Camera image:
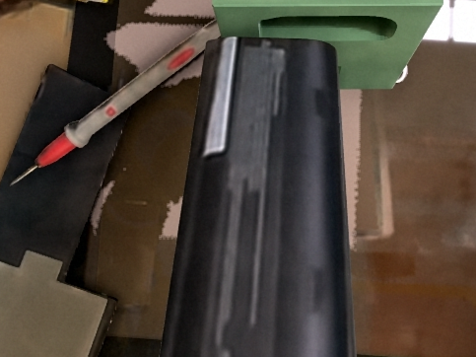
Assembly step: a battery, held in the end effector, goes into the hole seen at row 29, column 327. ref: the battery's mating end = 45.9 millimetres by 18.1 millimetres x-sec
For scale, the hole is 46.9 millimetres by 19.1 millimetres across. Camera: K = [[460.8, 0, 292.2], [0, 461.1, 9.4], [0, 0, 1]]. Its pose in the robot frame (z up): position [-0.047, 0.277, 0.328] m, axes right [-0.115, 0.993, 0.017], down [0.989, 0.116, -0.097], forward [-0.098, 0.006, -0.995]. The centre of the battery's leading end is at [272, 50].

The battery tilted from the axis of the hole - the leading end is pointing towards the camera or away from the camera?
Away
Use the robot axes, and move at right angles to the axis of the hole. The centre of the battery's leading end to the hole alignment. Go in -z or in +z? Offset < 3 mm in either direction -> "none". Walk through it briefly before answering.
Move right ≈ 19.3 mm, along [-0.14, 0.99, 0.03]
Move away from the camera ≈ -9.3 mm, along [0.39, 0.08, -0.92]
z: 19.3 × 0.03 + -9.3 × -0.92 = 9.1 mm
So: +z
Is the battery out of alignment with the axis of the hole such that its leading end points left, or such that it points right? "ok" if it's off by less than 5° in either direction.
ok
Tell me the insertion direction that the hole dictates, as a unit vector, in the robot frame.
[-0.91, -0.11, -0.39]
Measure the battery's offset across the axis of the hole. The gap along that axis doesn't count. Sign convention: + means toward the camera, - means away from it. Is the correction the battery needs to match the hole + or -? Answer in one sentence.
The correction is +.
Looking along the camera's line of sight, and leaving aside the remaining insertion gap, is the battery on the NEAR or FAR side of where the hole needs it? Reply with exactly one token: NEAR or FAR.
FAR
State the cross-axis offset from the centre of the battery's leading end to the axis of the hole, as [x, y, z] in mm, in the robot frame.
[-6.2, 18.3, 9.1]
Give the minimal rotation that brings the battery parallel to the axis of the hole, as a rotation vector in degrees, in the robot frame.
[-2, 9, 1]
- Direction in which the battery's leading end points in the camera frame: [0.01, -0.79, 0.62]
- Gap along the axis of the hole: 3.5 mm
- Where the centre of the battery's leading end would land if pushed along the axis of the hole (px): [272, 41]
